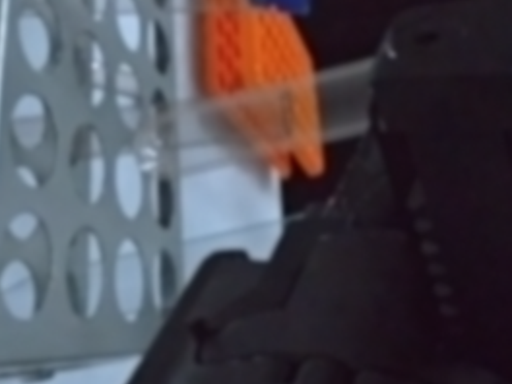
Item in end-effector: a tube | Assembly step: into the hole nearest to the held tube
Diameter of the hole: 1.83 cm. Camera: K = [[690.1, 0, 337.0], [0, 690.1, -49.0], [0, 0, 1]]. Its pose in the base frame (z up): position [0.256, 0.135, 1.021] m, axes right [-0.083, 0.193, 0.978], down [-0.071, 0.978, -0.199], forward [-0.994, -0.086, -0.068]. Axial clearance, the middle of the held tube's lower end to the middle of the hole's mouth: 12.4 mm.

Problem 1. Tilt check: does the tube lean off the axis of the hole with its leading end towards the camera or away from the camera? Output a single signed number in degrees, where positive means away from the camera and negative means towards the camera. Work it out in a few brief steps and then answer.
If it were straight, the tube would be seen about 68° from end-on
It's seen about 63° from end-on
Its tail end leans 68 - 63 = 5° towards the camera, so its leading end points away from the camera
=> 5
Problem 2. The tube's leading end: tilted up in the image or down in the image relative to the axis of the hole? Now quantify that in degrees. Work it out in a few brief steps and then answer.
Leading end at (137, 152)
50 mm back along its center line: (347, 100)
If it were straight, that would be at (352, 112)
The difference has a component of 12.6 px up in the image
At about 4.65 px/mm, that's 12.6 / 4.65 = 2.7 mm
Its tail end leans asin(2.7 / 50) = 3° that way, so its leading end points down in the image
=> 3° down
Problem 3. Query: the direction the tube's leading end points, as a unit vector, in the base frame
[-0.07, 0.06, -1.00]
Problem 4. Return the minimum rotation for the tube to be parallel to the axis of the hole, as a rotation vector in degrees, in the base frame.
[-4, -4, 0]
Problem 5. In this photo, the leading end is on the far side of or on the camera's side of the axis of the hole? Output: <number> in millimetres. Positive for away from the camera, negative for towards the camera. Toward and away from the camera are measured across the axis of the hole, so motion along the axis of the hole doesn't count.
-1.7
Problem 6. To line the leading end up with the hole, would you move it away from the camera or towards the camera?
away
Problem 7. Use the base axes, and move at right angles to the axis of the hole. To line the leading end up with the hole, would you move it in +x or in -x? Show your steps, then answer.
Move down in the image ≈ 0.3 mm, along [0.14, 0.99, 0.00]
Move away from the camera ≈ 1.7 mm, along [-0.99, 0.14, 0.00]
x: 0.3 × 0.14 + 1.7 × -0.99 = -1.6 mm
=> -x
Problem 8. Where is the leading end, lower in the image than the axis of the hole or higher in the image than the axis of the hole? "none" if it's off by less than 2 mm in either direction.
none
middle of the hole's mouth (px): (88, 163)
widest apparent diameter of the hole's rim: 82 px
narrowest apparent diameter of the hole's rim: 37 px
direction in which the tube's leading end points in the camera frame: [-0.96, 0.27, 0.13]
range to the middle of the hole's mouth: 17.6 cm
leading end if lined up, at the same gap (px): (140, 153)
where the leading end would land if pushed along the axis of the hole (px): (85, 162)
